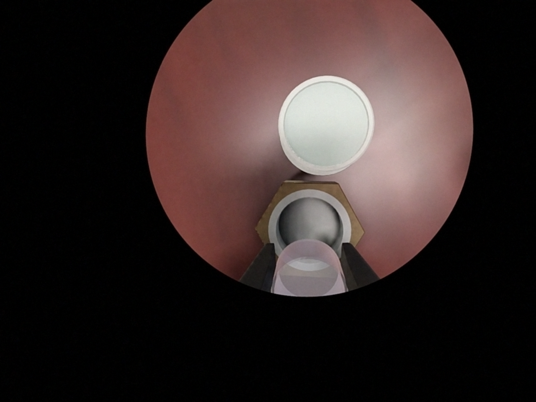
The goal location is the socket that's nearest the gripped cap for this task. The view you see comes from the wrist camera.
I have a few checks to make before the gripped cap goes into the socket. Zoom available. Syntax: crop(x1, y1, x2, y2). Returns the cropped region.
crop(200, 140, 430, 370)
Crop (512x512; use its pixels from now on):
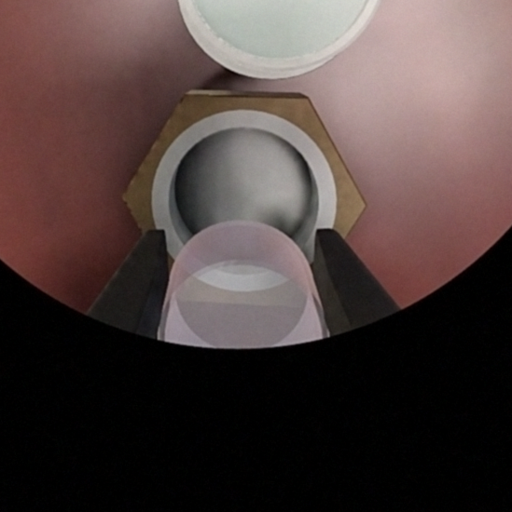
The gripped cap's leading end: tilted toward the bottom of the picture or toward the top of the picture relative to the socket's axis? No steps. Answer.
up
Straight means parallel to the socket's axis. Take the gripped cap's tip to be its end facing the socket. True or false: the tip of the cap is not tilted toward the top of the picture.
False
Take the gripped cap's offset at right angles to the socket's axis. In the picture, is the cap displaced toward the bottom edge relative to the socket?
Yes
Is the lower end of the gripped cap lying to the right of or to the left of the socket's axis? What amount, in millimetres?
0.3 mm left
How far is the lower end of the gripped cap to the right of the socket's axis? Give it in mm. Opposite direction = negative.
-0.3
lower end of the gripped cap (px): (240, 289)
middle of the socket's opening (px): (243, 201)
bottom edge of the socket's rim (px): (242, 275)
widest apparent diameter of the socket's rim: 151 px
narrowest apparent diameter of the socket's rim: 147 px
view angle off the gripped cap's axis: 18°
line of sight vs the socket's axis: 9°
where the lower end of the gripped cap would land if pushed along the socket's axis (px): (240, 276)
